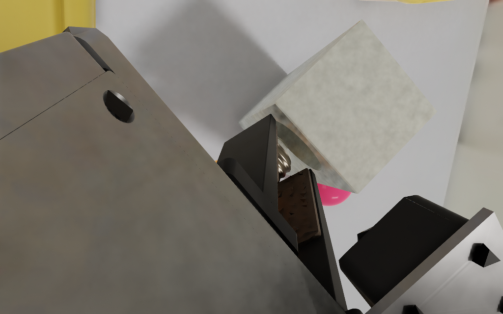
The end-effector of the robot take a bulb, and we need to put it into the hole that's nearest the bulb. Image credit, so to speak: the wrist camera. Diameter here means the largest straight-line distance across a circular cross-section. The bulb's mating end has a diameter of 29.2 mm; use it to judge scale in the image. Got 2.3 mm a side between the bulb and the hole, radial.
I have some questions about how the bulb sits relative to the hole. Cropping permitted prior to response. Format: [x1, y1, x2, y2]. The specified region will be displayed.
[210, 70, 340, 200]
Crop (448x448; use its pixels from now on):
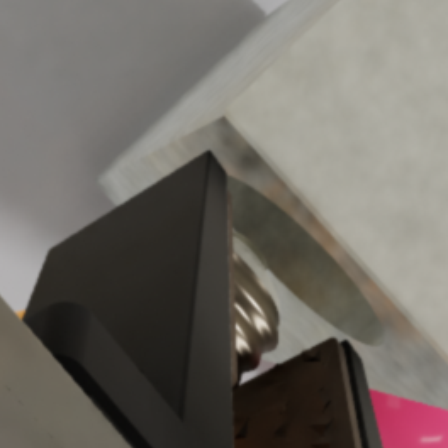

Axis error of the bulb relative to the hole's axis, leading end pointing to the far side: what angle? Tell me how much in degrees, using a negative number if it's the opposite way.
7.1
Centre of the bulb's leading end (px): (251,247)
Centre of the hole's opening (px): (294,261)
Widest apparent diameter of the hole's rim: 240 px
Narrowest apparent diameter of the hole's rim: 54 px
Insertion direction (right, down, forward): [0.71, -0.69, 0.11]
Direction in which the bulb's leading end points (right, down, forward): [0.70, -0.68, 0.23]
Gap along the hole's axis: 3 mm
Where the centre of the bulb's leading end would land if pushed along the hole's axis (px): (266,232)
